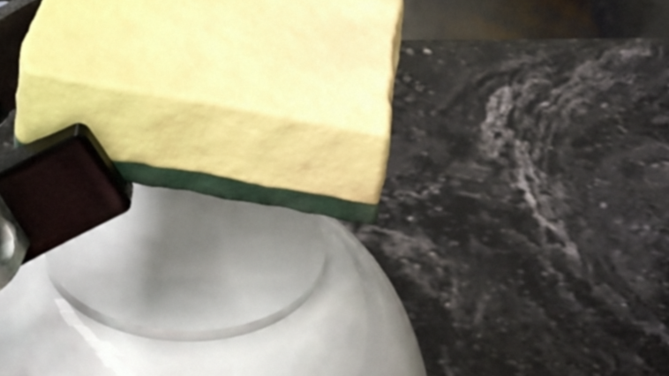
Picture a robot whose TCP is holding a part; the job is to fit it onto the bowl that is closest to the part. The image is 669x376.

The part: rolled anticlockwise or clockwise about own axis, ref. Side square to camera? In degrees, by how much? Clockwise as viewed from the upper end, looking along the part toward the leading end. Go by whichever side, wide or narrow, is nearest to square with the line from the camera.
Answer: 1° clockwise
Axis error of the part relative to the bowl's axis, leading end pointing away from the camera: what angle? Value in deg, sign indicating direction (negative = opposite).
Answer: -4
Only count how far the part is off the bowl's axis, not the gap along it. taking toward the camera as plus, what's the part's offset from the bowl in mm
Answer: +2.6 mm
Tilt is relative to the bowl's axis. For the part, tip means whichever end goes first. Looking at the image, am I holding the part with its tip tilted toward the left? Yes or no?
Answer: Yes
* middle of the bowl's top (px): [184, 243]
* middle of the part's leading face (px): [207, 113]
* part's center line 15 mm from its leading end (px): [217, 54]
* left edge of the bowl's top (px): [42, 239]
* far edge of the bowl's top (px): [187, 159]
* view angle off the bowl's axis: 53°
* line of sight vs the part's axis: 59°
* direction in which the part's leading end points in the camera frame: [-0.13, 0.84, 0.52]
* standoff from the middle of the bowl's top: 38.1 mm
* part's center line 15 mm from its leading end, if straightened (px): [209, 56]
